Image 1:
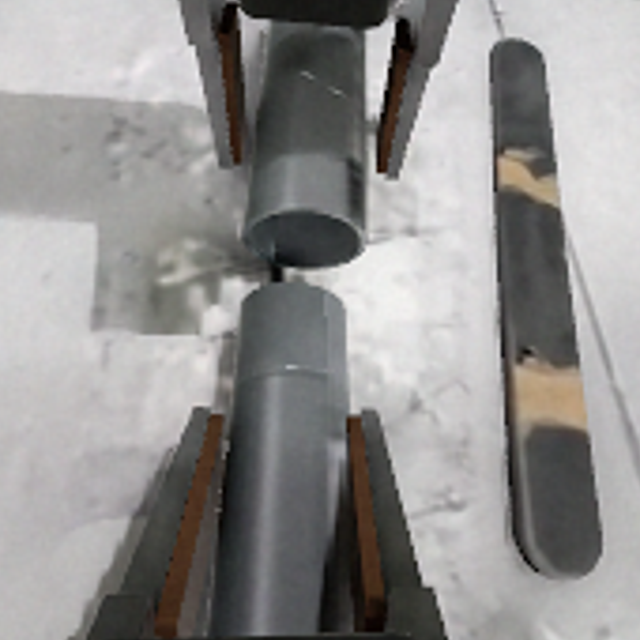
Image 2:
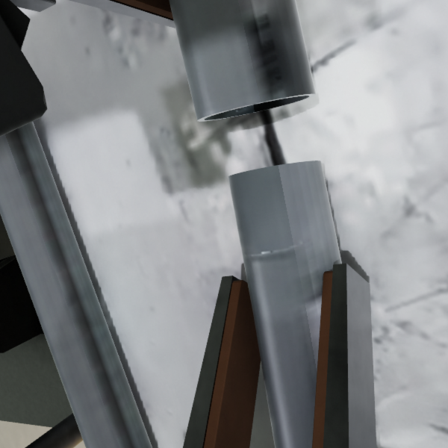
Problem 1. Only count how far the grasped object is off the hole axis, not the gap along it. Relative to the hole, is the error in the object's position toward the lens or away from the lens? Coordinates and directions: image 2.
Away from the lens
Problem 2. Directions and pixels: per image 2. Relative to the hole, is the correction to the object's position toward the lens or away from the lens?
Toward the lens
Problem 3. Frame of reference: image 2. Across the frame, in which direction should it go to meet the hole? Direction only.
left
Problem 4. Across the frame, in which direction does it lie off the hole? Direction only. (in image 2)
right
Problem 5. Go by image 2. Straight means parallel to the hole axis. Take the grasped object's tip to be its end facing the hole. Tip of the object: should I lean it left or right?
Left.
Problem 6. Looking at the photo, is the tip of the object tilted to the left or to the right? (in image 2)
To the right.
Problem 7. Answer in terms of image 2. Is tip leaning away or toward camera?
away
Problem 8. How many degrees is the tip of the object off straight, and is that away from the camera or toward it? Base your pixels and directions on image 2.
8°, away from the camera
